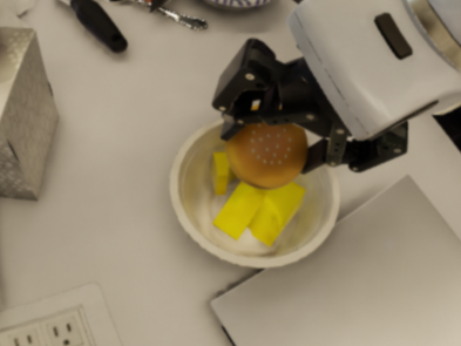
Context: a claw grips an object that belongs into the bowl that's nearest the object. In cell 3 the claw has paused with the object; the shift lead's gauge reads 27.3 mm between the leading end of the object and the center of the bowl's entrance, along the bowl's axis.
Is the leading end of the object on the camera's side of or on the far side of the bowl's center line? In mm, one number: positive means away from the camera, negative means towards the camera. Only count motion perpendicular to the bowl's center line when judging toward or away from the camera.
21.3
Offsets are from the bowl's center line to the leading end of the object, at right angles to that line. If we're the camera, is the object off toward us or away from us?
away from us
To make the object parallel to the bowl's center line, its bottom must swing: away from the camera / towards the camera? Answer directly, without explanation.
Towards
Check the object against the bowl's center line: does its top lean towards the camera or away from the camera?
Towards
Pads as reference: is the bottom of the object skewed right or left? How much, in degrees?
Right, 7 degrees
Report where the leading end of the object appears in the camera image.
(266, 146)
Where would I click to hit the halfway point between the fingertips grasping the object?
(260, 150)
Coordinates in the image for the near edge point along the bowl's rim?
(231, 253)
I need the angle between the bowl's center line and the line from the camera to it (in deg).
31 degrees
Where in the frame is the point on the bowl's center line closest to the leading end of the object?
(262, 167)
